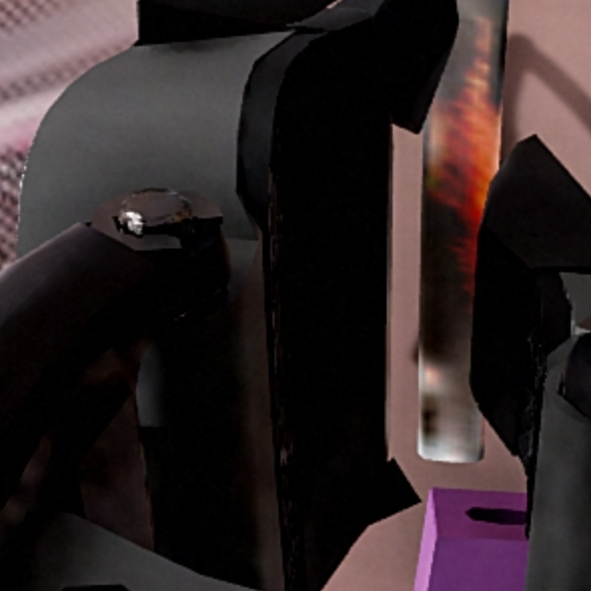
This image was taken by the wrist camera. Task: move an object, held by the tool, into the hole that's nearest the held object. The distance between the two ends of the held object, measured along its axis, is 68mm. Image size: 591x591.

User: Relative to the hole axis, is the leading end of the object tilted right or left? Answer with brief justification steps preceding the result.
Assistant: Leading end at (451, 457)
50 mm back along its center line: (468, 104)
If it were straight, that would be at (511, 93)
The difference has a component of 37.5 px left
At about 8.89 px/mm, that's 37.5 / 8.89 = 4.2 mm
Its back end leans asin(4.2 / 50) = 5° that way, so its leading end points right
=> right

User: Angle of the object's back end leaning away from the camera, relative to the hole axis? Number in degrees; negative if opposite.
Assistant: -7
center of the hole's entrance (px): (501, 516)
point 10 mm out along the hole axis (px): (513, 456)
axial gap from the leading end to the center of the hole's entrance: 8.6 mm
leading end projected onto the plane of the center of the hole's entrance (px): (442, 509)
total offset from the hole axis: 8.0 mm
